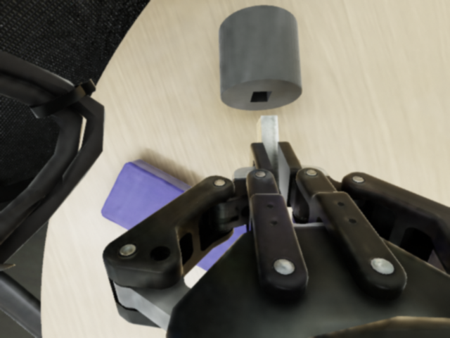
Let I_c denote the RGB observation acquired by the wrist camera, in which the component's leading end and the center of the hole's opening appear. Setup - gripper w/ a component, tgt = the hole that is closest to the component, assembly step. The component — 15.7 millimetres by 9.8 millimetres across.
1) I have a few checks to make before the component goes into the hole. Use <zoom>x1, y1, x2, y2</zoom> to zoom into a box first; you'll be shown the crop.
<zoom>180, 60, 310, 190</zoom>
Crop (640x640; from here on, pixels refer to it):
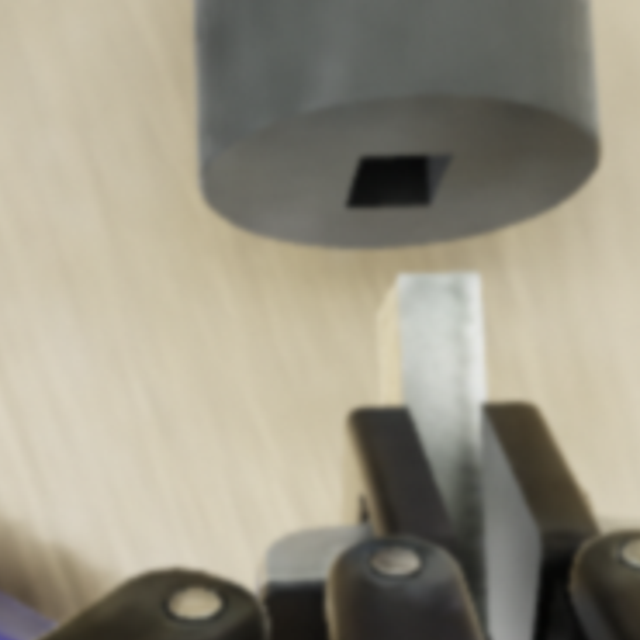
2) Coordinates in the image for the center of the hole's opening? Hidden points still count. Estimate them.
(396, 182)
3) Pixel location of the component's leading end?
(426, 290)
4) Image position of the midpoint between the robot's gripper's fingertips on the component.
(438, 478)
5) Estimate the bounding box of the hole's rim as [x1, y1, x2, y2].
[344, 154, 453, 208]
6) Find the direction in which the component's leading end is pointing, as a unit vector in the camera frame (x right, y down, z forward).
[-0.02, -0.99, 0.15]
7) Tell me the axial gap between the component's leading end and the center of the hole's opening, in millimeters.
17.5 mm
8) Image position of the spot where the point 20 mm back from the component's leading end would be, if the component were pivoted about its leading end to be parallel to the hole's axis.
(434, 449)
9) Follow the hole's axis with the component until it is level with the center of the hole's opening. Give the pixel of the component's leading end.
(419, 156)
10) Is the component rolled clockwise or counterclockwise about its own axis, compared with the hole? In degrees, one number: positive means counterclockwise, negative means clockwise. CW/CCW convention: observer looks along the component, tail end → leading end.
-1
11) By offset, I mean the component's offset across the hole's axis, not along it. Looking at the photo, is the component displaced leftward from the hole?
No
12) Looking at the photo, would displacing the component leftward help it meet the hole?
Yes
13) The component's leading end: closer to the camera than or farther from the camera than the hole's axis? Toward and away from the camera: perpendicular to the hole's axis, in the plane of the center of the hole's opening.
closer
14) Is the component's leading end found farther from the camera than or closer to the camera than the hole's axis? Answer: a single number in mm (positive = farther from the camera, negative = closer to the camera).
-7.9
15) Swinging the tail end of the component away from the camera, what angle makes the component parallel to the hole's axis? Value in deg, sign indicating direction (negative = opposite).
0
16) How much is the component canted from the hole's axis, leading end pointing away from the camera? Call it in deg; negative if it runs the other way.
0
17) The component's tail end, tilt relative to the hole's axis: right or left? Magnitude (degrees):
0°
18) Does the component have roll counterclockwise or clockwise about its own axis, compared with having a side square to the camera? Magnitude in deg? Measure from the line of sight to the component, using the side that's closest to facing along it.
clockwise, 12°
